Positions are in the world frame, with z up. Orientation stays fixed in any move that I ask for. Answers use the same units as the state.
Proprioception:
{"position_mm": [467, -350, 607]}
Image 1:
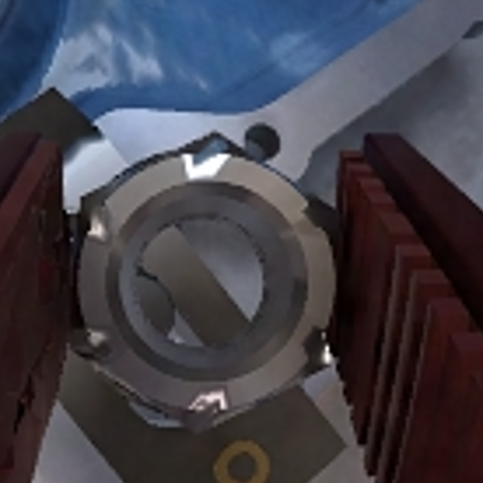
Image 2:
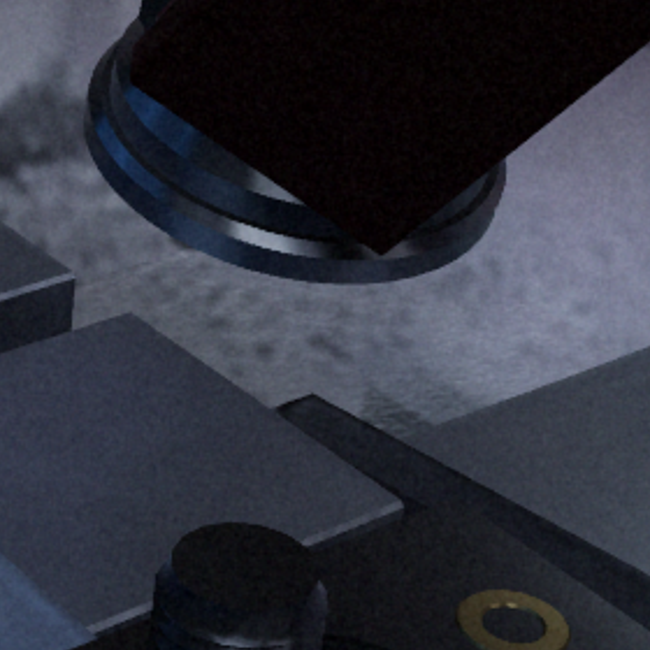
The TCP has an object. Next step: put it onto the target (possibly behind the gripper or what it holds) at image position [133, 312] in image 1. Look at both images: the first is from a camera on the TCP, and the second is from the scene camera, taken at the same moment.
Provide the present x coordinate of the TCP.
467

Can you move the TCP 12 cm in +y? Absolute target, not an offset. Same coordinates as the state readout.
[467, -230, 607]
